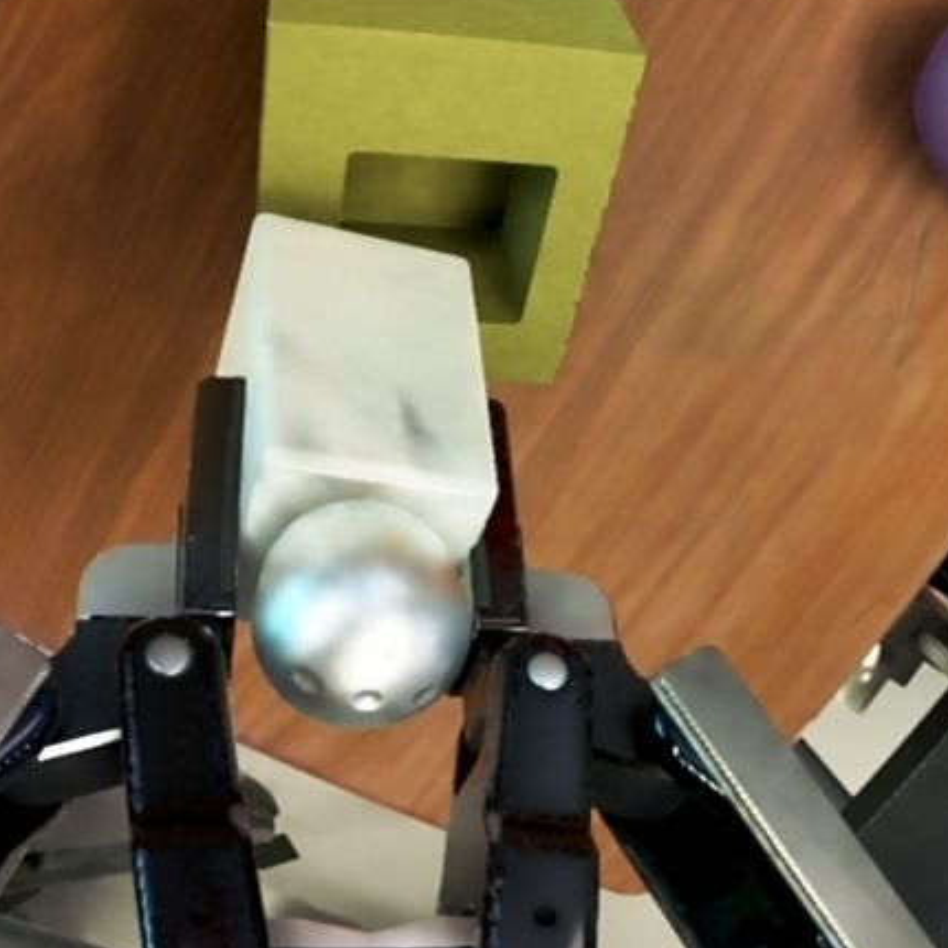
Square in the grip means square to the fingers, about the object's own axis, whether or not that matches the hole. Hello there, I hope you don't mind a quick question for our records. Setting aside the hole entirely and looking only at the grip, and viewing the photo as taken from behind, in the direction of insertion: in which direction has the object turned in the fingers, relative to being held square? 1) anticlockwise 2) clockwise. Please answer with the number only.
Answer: 2

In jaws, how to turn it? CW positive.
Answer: -9°

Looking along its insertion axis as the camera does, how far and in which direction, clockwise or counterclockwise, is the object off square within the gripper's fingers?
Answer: It's 9° clockwise off square in the fingers.

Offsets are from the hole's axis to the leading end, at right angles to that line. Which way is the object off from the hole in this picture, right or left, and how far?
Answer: Left, 19 mm

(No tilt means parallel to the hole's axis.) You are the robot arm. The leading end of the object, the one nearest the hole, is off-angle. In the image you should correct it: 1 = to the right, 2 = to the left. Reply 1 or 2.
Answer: 1

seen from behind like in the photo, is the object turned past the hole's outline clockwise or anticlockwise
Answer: clockwise

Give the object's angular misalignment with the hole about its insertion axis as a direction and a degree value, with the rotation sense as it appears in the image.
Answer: clockwise 11 deg

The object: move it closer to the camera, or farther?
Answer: Closer

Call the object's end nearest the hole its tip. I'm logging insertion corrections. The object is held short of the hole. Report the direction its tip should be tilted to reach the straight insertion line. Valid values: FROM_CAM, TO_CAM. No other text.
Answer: TO_CAM

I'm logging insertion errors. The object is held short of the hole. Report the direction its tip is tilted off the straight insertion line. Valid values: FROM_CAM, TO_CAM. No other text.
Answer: FROM_CAM
